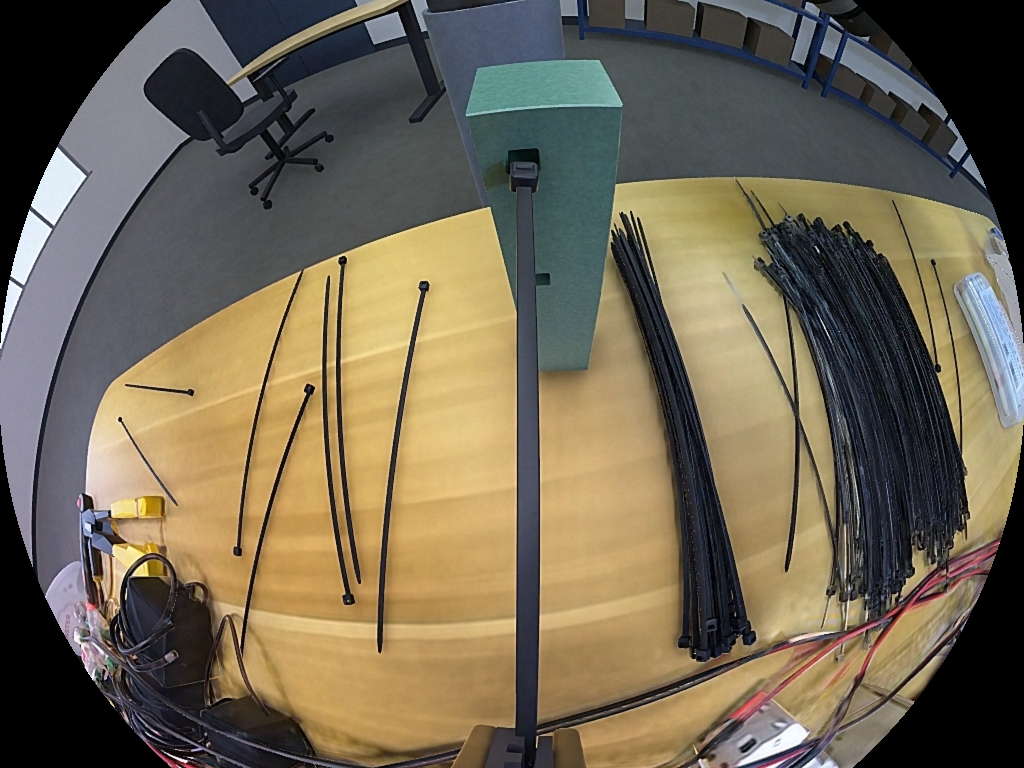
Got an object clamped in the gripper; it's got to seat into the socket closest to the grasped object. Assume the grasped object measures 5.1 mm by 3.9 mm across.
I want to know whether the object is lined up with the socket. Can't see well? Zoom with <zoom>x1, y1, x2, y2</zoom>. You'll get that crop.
<zoom>440, 130, 570, 260</zoom>
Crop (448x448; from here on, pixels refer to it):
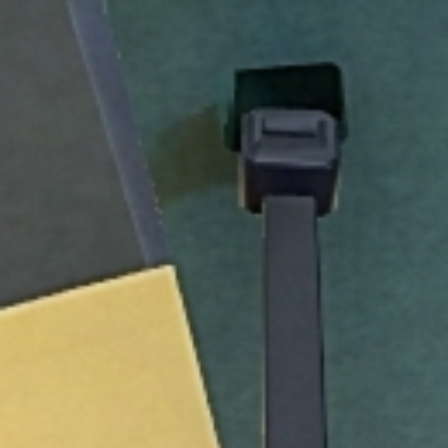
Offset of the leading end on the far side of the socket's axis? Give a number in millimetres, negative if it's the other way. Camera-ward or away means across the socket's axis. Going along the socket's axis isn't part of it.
0
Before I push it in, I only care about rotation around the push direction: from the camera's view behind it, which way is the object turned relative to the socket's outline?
Clockwise
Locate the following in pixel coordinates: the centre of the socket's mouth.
(281, 108)
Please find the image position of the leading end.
(288, 133)
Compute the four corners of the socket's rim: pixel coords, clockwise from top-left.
(210, 73), (340, 61), (348, 142), (226, 152)
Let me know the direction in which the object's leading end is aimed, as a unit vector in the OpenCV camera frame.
[0.00, -0.95, 0.31]
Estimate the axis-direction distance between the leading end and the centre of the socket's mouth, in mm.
2
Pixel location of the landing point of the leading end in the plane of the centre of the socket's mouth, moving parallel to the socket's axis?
(288, 108)
